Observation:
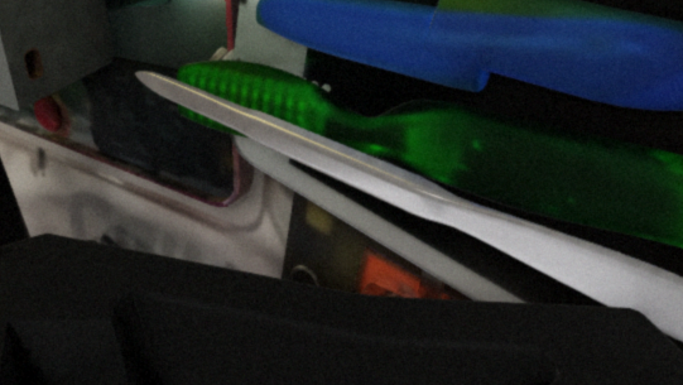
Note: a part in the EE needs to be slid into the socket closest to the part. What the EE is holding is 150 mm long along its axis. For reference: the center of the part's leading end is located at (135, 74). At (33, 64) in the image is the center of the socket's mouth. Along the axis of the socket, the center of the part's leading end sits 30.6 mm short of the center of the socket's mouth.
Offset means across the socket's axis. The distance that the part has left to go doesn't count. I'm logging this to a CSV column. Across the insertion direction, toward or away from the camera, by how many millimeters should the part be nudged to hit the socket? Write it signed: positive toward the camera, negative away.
4
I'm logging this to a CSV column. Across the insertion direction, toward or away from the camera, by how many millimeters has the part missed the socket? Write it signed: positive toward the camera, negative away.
-4
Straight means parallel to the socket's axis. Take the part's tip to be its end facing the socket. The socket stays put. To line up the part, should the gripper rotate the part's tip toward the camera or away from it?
Rotate the tip 18° toward the camera.
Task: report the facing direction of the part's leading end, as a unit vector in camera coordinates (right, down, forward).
[-0.62, -0.21, 0.75]
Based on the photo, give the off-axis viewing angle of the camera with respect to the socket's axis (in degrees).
40°
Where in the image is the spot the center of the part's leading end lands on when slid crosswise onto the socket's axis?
(117, 91)
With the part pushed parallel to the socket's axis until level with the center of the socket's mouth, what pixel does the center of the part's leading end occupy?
(52, 48)
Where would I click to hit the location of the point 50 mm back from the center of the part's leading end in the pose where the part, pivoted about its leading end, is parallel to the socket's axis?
(305, 126)
